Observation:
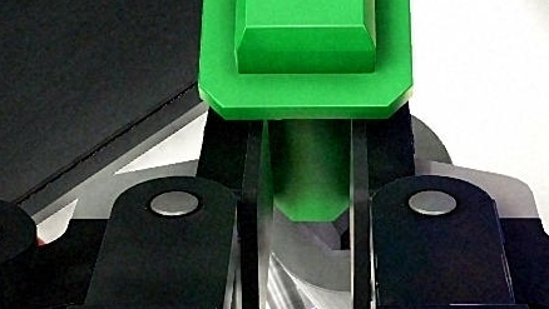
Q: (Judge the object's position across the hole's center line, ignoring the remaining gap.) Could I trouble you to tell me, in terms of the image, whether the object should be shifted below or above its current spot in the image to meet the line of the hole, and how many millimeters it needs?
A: Above, 2.1 mm
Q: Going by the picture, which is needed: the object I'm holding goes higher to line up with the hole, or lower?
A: higher
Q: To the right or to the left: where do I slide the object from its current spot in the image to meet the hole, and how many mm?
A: To the right, 3.1 mm
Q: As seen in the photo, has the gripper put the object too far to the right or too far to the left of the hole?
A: It has put it too far to the left.
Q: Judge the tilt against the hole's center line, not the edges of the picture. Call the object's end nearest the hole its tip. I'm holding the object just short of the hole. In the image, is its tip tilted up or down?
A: Down
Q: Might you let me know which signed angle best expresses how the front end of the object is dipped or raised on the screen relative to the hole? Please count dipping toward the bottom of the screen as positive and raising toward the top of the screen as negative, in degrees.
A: +7.1°
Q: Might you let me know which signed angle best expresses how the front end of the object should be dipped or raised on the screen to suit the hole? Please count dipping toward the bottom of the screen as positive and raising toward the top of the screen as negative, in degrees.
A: -7.1°
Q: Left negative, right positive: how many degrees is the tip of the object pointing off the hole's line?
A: -11.6°
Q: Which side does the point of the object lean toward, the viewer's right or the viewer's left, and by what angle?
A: The viewer's left, 11.6°
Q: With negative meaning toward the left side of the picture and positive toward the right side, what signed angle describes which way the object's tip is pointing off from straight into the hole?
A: -11.6°
